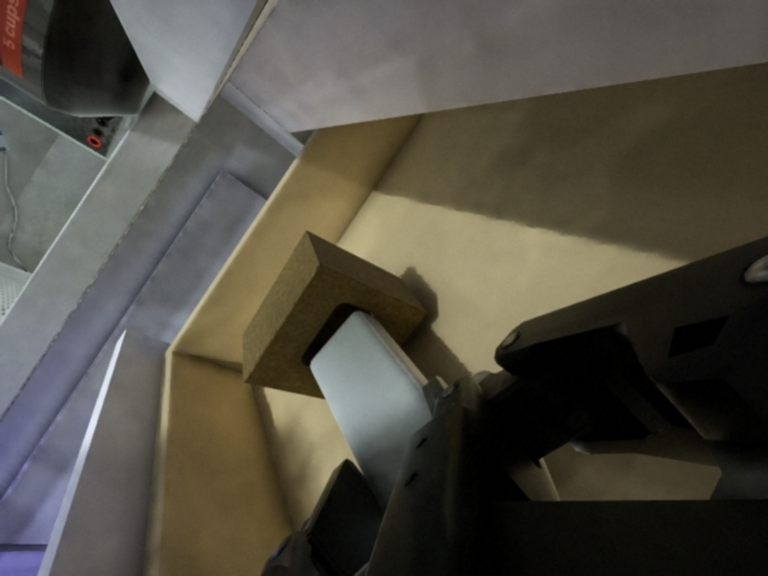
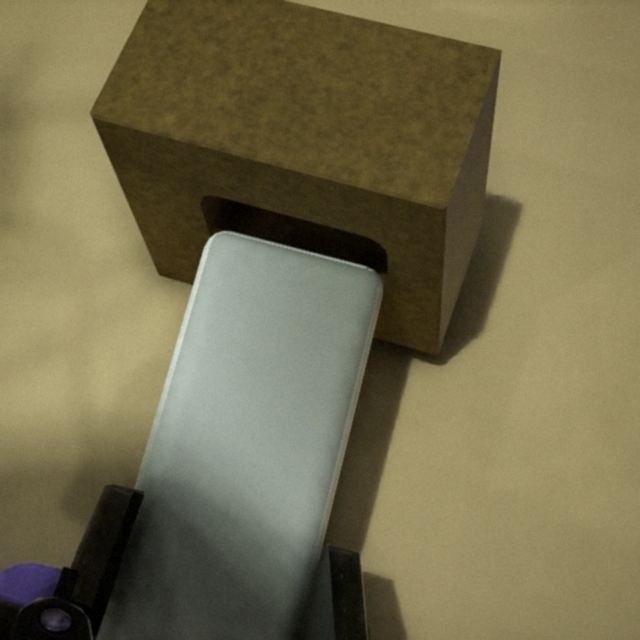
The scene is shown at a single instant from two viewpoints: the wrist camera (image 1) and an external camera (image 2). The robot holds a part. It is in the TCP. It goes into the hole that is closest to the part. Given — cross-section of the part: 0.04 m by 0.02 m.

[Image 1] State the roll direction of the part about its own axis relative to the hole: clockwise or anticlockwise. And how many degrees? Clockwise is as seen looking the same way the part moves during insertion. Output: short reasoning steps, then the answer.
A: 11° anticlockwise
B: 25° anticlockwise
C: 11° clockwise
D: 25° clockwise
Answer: Across its leading end, its midline runs from [319, 366] to [365, 313]
Matched to the hole, that would run from [324, 368] to [360, 311]
So it's rolled about 11° clockwise
Final answer: C

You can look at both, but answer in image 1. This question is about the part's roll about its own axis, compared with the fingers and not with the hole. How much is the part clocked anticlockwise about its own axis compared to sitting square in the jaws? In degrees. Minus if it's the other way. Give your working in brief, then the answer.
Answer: Across its leading end, its midline runs from [319, 366] to [365, 313]
Square in the fingers, that would run from [315, 364] to [368, 316]
So it's rolled about 9° anticlockwise
Final answer: 9

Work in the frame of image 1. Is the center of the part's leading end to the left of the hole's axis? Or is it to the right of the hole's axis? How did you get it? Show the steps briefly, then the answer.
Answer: Leading end at [342, 340], hole at [337, 338]
Gap along the axis ≈ 2.5 mm
Pushed straight in, it lands at [341, 337]
Its miss has a component of 4.1 px to the right
Scale that way ≈ 1.93 px/mm
Offset = 4.1 / 1.93 = 2.1 mm
Final answer: Right

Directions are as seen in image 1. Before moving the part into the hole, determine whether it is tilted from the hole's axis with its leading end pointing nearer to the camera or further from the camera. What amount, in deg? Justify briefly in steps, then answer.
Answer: If it were straight, the part would be seen about 43° from end-on
It's seen about 46° from end-on
Its rear end leans 46 - 43 = 3° further from the camera, so its leading end points nearer to the camera
Final answer: Nearer, 3°

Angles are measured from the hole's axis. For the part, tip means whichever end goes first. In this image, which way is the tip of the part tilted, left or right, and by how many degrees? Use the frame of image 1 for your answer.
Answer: Left, 9 degrees

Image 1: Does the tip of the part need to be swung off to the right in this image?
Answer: Yes.

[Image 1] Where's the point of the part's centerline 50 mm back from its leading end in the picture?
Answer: [390, 413]

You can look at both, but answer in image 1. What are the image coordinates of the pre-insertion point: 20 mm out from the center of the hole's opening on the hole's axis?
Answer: [346, 365]

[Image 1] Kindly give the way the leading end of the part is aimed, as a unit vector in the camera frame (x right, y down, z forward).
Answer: [-0.49, -0.50, 0.72]

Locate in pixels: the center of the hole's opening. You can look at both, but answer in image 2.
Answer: [294, 242]

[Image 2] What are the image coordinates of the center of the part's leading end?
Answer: [297, 257]

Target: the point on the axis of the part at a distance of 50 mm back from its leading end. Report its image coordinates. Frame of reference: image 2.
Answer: [239, 475]

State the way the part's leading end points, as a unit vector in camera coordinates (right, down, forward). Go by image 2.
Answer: [0.24, -0.93, 0.26]

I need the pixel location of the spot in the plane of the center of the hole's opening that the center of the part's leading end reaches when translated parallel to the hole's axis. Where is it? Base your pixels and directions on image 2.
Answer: [301, 247]
